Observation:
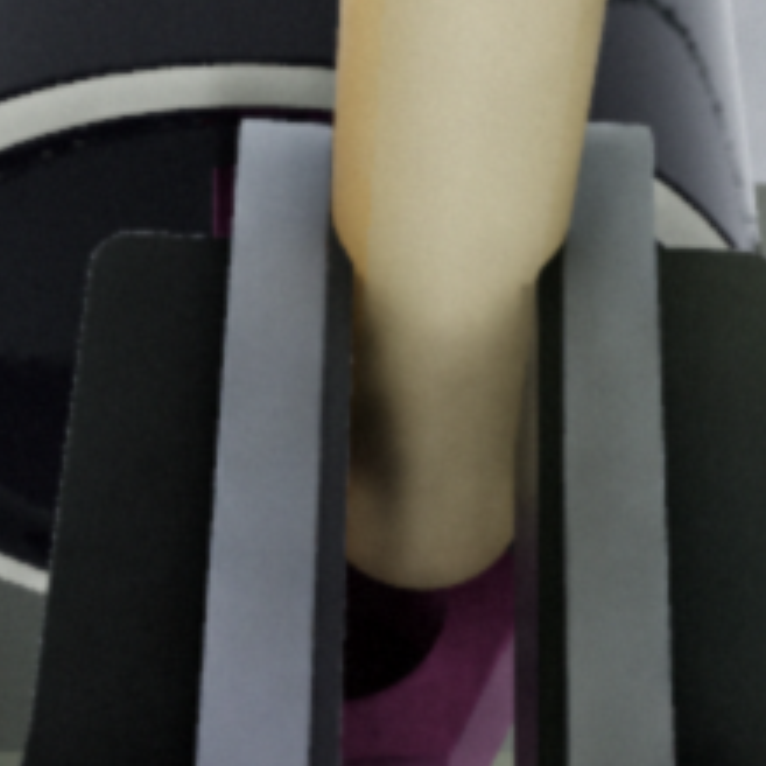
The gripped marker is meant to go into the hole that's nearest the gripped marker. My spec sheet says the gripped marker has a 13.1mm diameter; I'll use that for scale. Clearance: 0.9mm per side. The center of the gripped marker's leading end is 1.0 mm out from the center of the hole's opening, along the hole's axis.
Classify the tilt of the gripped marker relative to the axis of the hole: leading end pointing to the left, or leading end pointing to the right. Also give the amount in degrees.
1° left
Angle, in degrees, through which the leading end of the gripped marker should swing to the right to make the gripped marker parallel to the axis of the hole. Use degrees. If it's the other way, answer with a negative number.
1
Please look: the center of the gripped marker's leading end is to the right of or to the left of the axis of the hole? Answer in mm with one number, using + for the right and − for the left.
5.5
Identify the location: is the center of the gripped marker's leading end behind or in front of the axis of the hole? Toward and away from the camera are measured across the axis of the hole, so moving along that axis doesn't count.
Behind
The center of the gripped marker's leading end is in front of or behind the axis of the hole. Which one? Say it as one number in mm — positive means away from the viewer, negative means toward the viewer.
6.8
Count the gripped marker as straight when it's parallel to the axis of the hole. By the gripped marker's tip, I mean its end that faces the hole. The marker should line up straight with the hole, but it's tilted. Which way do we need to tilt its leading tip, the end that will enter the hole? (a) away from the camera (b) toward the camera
b
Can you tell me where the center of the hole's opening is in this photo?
(330, 593)
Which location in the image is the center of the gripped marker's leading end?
(420, 495)
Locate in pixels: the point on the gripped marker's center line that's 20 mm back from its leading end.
(436, 339)
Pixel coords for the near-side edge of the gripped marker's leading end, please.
(418, 589)
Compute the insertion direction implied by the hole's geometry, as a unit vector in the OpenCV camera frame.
[-0.05, 0.59, 0.80]
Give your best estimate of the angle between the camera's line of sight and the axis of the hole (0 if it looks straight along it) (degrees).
28
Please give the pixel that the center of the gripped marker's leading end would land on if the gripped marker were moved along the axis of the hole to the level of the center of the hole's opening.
(420, 503)
